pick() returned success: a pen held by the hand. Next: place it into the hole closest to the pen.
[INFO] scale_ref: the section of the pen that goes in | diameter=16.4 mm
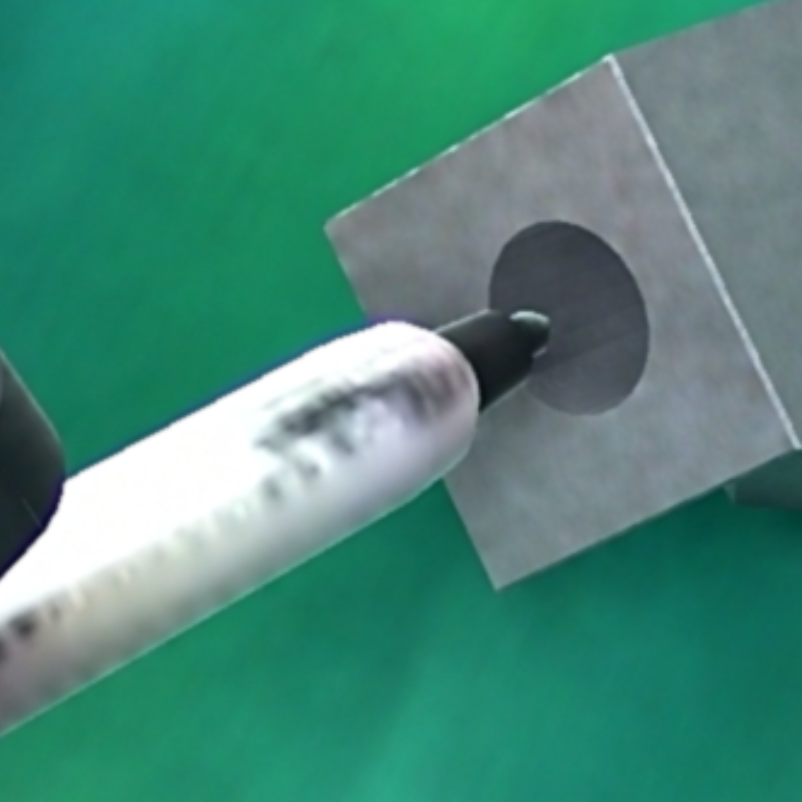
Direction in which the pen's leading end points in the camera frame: [0.66, -0.33, 0.68]
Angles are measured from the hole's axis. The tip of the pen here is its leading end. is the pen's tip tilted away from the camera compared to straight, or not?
no
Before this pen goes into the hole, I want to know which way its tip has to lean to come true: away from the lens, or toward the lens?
Away from the lens
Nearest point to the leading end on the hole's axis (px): [526, 335]
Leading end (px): [543, 325]
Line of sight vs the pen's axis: 46 degrees
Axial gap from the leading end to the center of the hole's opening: 6.6 mm
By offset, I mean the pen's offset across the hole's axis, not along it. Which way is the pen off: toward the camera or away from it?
Toward the camera, 2.6 mm.
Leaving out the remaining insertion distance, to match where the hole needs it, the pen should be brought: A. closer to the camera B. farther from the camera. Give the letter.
B
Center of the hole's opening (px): [567, 318]
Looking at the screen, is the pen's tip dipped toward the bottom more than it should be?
No
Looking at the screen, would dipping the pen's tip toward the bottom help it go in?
Yes
